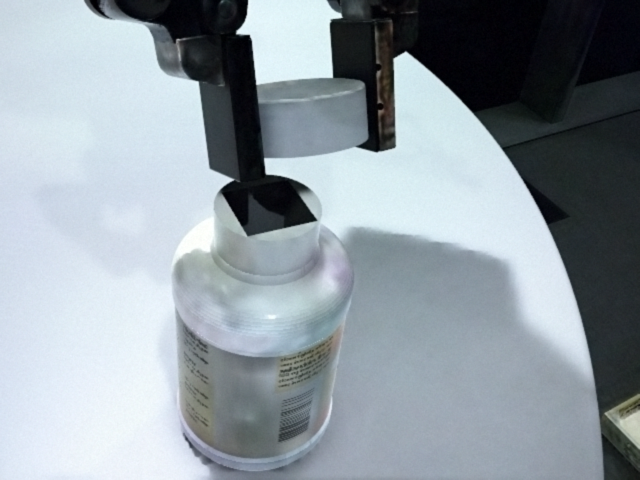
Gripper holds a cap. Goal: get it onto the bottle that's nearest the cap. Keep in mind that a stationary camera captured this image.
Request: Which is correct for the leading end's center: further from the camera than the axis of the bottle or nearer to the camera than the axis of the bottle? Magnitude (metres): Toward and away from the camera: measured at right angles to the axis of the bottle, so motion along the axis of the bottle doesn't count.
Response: 0.0154 m further

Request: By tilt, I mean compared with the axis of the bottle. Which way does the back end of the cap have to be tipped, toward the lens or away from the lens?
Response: Toward the lens
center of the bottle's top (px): [268, 205]
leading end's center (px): [301, 141]
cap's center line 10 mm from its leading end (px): [297, 107]
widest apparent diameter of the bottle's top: 109 px
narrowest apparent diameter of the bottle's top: 66 px
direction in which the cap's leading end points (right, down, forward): [0.08, 0.94, 0.34]
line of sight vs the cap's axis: 78°
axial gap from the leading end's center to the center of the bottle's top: 0.0126 m
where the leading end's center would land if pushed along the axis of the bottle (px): [297, 177]
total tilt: 23°
